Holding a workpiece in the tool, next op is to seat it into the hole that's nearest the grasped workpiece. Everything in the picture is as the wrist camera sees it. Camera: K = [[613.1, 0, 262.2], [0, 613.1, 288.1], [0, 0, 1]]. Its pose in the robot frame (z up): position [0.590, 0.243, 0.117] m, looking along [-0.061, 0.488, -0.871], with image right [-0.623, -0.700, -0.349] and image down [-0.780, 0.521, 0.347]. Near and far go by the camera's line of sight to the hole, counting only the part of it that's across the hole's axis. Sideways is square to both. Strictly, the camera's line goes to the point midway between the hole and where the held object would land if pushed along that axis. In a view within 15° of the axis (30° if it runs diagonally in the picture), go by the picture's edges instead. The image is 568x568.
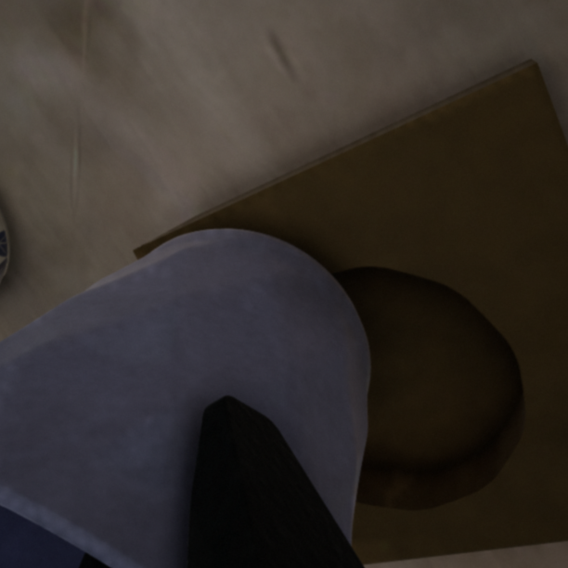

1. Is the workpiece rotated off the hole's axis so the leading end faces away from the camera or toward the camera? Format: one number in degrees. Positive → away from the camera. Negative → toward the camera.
-1
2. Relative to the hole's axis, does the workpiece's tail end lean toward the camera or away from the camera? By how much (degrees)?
Away, 1°
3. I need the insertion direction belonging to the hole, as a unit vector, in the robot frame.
[0.00, 0.00, -1.00]
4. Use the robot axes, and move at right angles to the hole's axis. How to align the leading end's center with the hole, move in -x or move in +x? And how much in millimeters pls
-x, 32.5 mm
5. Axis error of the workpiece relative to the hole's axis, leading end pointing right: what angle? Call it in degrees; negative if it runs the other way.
-5
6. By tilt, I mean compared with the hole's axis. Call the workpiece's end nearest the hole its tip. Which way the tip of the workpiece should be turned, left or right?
It should be turned to the right.
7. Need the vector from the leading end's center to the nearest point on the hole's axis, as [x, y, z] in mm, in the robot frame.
[-32.5, -20.0, 0.0]
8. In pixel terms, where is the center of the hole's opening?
(377, 396)
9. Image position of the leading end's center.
(242, 347)
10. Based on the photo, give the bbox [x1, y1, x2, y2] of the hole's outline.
[252, 267, 523, 508]
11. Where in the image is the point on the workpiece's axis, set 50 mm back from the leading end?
(165, 468)
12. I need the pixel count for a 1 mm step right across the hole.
3.8
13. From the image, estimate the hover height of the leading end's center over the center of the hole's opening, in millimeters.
5.7 mm
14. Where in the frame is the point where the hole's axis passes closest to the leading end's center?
(373, 407)
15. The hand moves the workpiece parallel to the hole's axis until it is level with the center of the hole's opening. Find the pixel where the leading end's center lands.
(249, 338)
